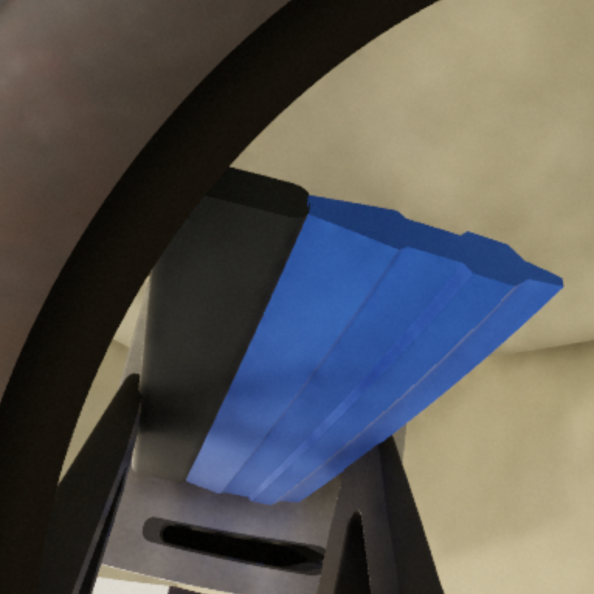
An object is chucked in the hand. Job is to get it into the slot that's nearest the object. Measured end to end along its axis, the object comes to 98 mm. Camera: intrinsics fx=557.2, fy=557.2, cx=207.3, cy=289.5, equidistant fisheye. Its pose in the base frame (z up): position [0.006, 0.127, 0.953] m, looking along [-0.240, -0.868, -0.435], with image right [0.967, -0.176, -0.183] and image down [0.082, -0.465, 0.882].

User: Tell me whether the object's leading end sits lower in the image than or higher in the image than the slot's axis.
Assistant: higher
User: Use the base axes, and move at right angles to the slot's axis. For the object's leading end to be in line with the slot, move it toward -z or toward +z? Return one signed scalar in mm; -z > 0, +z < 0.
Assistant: -15
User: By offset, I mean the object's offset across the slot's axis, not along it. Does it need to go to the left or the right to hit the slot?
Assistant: right
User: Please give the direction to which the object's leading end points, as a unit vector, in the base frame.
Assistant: [-0.30, -0.94, 0.15]
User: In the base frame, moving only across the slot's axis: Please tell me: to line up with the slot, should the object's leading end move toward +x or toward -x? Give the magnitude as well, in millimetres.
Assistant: 10 mm +x
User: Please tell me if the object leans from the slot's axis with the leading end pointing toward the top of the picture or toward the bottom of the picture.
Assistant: down
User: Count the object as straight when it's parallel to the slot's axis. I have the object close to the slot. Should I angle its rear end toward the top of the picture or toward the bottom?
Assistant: Bottom
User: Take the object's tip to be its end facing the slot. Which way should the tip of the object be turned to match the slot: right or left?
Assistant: Right
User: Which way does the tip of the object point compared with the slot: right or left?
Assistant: Left
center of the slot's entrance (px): (247,549)
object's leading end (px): (216,483)
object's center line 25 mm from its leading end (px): (236,455)
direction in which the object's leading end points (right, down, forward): [-0.15, 0.54, 0.83]
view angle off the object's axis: 16°
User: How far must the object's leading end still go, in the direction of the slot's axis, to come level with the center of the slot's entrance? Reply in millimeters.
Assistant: Can't tell exactly when looking along the axis: roughly 0 to 10 mm. A look from the side would help.
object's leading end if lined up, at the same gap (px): (248,549)
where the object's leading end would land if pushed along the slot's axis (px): (216,484)
